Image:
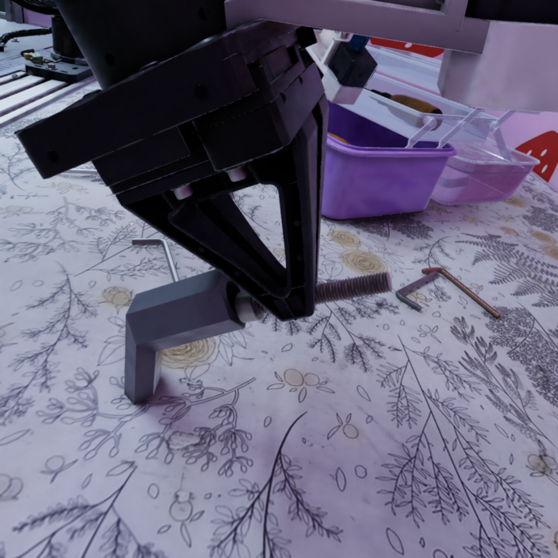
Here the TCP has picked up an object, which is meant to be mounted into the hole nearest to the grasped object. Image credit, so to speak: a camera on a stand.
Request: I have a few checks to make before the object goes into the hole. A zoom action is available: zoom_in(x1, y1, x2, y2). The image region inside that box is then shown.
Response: zoom_in(160, 230, 350, 420)
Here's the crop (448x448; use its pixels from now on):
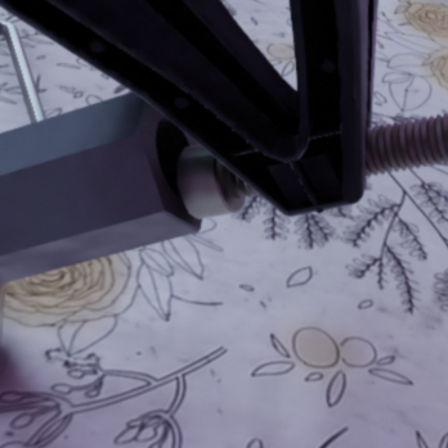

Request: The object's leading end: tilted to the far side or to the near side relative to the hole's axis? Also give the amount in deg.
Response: Far side, 3°

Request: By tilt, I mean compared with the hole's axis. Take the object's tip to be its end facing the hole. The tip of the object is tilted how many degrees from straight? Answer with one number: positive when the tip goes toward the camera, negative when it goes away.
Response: -3°

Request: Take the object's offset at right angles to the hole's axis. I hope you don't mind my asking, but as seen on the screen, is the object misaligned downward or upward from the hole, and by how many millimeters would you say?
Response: Downward, 4.9 mm

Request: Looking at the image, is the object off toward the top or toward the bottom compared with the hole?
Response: It's off toward the bottom of the image.

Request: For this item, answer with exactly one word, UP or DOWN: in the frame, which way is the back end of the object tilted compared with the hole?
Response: DOWN

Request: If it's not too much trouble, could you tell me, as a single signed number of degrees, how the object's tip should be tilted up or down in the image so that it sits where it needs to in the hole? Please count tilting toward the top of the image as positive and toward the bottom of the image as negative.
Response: -5°
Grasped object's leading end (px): (191, 183)
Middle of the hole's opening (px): (176, 158)
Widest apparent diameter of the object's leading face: 73 px
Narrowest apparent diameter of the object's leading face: 31 px
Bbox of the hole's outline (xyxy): [155, 117, 196, 200]
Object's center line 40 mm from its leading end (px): (406, 145)
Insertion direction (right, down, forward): [-0.92, 0.27, 0.30]
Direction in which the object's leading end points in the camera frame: [-0.92, 0.18, 0.34]
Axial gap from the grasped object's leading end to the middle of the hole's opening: 1.1 mm
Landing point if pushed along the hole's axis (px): (185, 184)
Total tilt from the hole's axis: 6°
